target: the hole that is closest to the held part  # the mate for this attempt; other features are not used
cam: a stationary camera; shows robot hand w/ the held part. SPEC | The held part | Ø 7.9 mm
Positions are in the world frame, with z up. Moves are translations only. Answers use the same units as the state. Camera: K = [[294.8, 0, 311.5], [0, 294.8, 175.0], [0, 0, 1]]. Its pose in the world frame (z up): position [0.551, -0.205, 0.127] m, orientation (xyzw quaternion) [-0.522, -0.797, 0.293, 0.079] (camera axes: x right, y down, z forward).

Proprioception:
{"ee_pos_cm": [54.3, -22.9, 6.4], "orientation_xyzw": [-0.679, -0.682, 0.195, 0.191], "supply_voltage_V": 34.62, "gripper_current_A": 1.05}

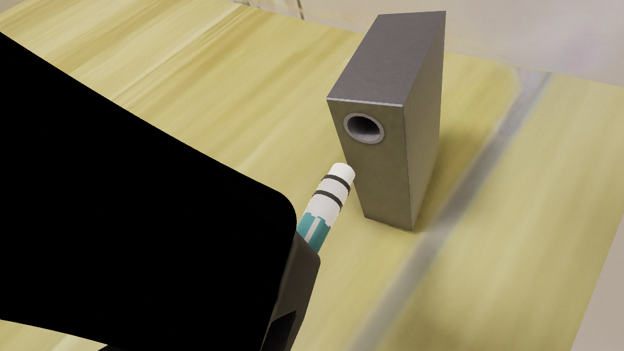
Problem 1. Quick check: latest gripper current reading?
1.05 A
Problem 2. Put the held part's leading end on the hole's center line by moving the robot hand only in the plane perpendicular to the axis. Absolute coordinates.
[54.3, -22.9, 6.4]
